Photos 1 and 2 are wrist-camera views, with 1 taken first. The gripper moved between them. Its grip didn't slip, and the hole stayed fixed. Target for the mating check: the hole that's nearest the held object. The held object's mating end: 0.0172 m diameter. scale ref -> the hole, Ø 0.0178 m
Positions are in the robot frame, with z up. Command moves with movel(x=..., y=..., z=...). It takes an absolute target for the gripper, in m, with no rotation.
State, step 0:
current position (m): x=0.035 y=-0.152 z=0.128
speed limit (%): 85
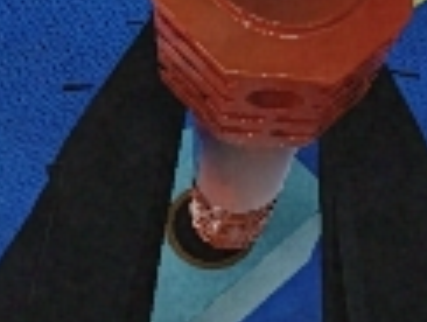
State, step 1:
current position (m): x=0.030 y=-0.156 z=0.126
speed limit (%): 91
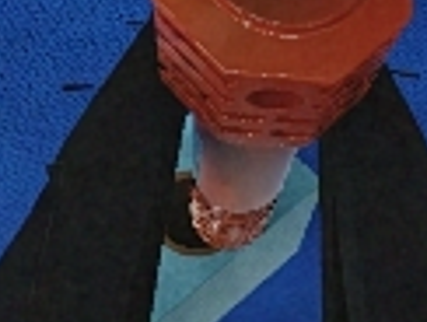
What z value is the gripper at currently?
0.126 m
